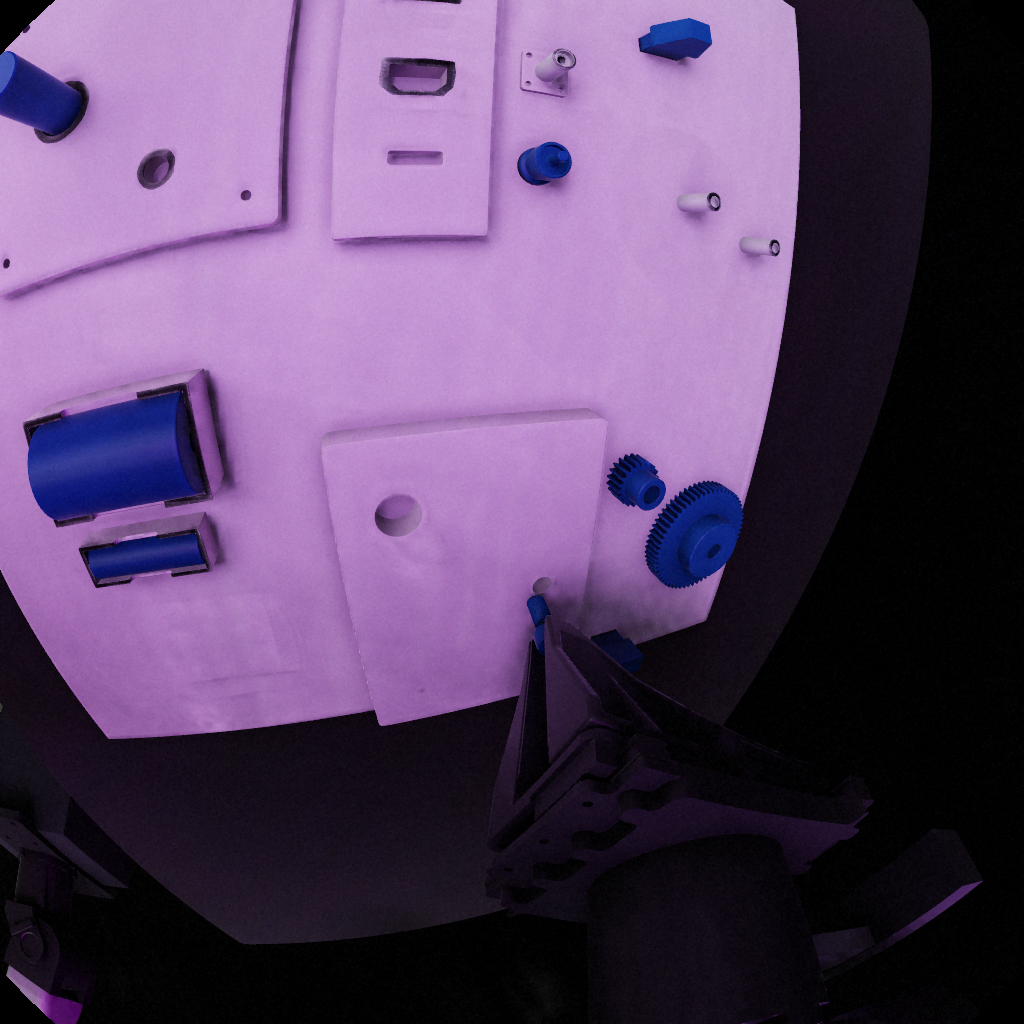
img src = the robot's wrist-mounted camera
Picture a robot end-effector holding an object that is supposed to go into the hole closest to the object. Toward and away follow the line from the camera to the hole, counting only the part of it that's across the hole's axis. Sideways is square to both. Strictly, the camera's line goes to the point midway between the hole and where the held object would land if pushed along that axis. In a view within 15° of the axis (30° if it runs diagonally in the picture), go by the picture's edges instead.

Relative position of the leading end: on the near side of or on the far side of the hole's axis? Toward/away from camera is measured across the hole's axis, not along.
Far side
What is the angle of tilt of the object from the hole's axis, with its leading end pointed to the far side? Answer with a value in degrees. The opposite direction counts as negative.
5
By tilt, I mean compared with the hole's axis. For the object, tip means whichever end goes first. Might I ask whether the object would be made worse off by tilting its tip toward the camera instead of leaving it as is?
No
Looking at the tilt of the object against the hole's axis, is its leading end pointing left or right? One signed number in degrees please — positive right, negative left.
7
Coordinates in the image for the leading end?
(535, 601)
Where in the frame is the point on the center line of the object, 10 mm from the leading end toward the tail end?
(541, 616)
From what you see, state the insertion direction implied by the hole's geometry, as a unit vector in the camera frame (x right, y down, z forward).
[-0.35, -0.47, 0.81]
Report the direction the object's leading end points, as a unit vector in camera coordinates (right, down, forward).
[-0.21, -0.47, 0.85]
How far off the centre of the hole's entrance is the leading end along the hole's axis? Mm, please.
3 mm
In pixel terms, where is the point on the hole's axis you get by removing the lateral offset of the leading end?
(545, 590)
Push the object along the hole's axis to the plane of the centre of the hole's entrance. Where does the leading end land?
(532, 597)
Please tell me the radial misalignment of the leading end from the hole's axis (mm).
7
